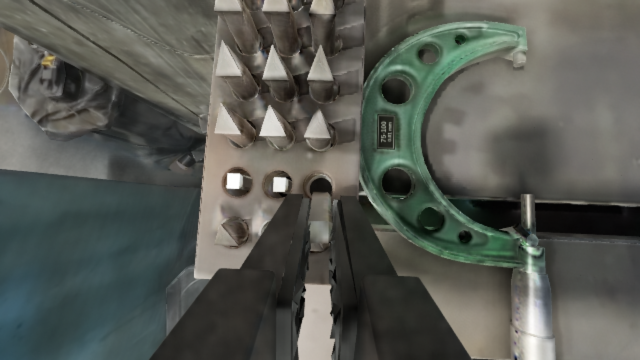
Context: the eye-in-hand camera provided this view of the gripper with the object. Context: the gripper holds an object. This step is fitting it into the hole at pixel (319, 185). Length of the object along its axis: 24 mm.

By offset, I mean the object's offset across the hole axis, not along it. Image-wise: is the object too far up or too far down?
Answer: Too far down

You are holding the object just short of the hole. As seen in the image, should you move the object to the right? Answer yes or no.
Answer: No

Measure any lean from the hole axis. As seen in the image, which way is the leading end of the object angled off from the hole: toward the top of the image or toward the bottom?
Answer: top

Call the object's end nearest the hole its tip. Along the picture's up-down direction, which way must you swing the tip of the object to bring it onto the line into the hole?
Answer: Downward
